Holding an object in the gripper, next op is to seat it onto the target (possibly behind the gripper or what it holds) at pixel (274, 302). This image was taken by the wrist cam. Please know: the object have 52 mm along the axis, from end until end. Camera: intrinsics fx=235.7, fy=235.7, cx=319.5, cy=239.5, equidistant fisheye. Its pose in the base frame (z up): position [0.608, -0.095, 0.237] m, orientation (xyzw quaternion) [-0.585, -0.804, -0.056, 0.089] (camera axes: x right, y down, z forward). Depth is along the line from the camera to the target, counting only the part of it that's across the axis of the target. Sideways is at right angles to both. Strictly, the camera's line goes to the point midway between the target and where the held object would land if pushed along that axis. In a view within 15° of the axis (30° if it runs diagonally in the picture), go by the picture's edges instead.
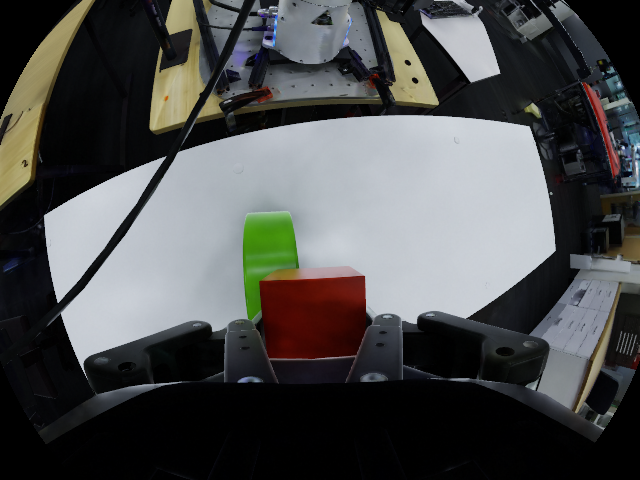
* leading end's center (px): (314, 303)
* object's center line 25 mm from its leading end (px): (314, 313)
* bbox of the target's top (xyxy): [243, 283, 303, 320]
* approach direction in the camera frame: [-0.21, 0.01, 0.98]
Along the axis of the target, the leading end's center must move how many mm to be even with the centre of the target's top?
Can't tell exactly when looking along the axis: about 0 to 16 mm. A look from the side would settle it.
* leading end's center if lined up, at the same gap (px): (274, 304)
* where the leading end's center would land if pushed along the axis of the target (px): (312, 301)
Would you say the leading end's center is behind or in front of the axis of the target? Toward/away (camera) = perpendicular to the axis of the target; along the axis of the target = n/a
behind
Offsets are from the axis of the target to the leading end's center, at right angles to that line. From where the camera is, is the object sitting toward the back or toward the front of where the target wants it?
back
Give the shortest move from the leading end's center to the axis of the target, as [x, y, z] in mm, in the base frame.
[8.4, -26.6, 0.0]
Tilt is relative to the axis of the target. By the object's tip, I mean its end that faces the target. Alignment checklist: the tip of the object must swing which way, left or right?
left
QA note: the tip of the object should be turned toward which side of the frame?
Left
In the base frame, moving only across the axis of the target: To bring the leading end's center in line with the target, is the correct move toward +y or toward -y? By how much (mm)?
26.6 mm -y
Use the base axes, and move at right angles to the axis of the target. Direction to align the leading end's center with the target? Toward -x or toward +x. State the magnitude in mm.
8.4 mm +x
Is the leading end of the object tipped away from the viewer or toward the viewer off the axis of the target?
away
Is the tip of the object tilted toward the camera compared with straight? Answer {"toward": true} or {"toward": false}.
{"toward": false}
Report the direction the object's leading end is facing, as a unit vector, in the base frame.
[-0.05, 0.18, -0.98]
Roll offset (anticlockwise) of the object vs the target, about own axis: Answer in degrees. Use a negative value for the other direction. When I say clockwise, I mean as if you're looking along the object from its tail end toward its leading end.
-1
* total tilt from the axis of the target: 11°
